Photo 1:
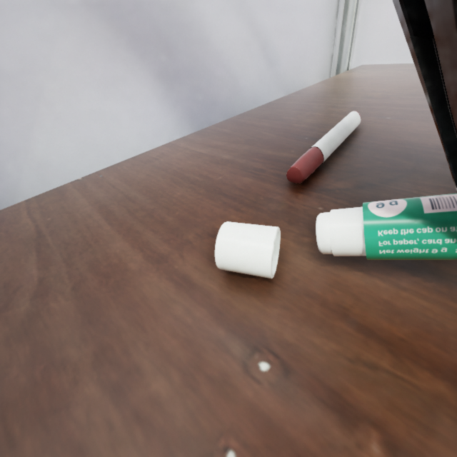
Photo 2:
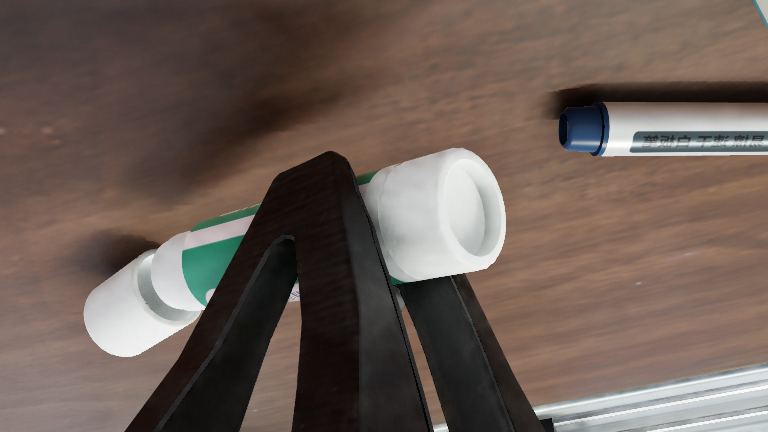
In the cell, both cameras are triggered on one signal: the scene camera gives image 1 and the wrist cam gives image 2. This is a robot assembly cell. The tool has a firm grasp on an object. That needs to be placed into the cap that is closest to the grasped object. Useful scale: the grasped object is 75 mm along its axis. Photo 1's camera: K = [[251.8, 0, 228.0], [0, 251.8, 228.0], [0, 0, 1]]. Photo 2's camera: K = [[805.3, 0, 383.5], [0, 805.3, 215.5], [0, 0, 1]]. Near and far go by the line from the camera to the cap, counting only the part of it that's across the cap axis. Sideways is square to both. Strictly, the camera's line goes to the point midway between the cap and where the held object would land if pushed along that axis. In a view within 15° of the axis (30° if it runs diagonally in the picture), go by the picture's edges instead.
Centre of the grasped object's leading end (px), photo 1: [319, 233]
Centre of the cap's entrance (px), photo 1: [276, 252]
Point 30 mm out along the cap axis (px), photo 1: [365, 265]
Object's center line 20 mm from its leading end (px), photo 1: [384, 230]
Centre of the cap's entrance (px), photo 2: [169, 286]
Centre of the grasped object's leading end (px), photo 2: [178, 274]
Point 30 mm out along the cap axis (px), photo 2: [252, 231]
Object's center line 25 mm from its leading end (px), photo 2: [256, 256]
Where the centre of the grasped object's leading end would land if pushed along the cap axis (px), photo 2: [140, 300]
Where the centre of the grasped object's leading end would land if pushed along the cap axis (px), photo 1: [279, 229]

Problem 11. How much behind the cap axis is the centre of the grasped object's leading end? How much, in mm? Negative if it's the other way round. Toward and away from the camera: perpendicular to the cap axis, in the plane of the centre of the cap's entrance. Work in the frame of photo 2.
-9.1

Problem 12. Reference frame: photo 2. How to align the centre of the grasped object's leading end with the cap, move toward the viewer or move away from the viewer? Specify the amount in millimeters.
9.1 mm away

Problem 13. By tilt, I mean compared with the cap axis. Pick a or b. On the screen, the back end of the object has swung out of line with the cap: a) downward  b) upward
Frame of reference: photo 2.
a

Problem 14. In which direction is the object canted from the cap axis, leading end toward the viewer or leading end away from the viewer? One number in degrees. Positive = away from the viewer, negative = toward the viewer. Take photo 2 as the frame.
9

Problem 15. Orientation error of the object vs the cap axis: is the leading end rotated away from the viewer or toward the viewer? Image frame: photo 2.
Away

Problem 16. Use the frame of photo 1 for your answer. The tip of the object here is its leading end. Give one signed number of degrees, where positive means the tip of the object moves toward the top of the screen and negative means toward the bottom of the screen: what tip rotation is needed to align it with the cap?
9

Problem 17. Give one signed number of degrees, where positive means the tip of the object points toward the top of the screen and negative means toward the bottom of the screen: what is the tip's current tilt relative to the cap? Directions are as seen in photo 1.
-9
